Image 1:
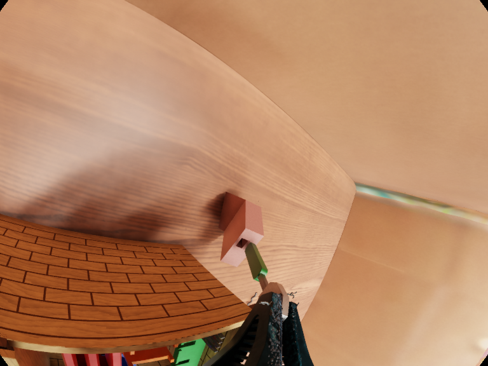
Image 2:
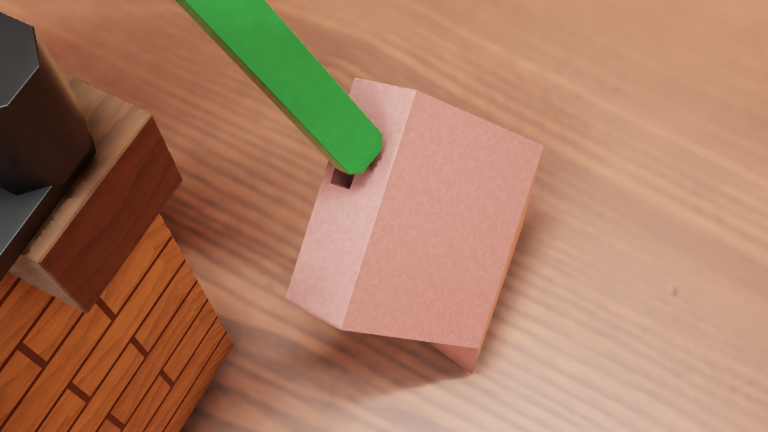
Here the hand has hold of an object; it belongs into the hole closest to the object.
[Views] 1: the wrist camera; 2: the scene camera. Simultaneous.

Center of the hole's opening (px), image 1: (241,243)
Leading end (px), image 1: (249,247)
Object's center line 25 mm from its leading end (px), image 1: (253,256)
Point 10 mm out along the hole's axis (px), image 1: (241,250)
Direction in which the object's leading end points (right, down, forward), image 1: [-0.11, -0.06, 0.99]
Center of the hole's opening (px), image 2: (348,159)
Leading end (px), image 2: (365,158)
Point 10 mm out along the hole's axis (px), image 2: (317,149)
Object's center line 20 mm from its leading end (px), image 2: (313,100)
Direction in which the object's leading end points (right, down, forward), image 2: [0.56, 0.58, 0.59]
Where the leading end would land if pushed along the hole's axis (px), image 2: (373,161)
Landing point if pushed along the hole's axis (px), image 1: (249,245)

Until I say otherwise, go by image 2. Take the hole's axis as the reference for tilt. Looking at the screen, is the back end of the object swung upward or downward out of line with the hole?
upward

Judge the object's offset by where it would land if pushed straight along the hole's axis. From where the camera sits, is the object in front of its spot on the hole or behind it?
in front

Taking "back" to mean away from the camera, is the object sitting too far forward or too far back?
too far forward

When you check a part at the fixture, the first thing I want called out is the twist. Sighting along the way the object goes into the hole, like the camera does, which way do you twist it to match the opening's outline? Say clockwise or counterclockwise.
counterclockwise

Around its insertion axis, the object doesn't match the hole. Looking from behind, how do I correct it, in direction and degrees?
Counter-clockwise by 5°

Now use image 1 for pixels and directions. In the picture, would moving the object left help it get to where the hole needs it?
Yes

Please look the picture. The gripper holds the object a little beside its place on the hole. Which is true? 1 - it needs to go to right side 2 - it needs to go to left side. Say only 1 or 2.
2
